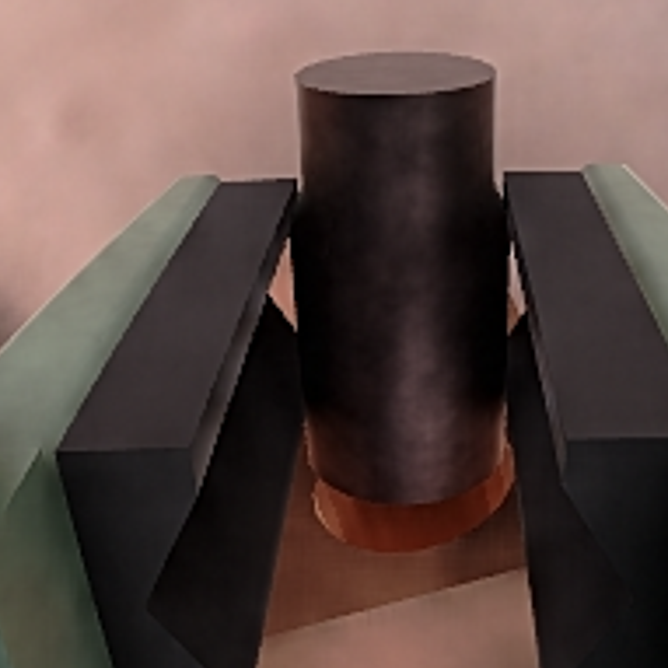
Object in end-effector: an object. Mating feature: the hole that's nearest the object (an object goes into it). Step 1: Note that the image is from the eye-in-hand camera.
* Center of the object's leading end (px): (405, 445)
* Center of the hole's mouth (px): (412, 475)
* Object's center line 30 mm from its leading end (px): (397, 159)
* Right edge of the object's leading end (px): (501, 435)
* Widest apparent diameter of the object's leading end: 197 px
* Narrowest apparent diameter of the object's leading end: 109 px
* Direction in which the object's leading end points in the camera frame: [0.01, 0.81, 0.59]
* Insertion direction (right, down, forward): [0.19, 0.71, 0.68]
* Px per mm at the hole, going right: 9.7
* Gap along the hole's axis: 0.37 cm
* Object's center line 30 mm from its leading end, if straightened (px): (331, 183)
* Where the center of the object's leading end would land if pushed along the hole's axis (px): (413, 472)
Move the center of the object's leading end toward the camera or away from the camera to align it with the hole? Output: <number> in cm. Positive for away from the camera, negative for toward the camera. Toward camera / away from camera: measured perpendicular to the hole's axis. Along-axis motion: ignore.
-0.06
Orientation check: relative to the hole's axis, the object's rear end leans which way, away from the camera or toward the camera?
Away
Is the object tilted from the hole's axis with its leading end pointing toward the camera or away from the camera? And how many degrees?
Toward, 6 degrees
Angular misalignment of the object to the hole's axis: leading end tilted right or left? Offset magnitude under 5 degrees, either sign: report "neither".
Left
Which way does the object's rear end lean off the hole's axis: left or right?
Right
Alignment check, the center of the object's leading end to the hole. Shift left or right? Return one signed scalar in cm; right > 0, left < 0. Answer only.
-0.01
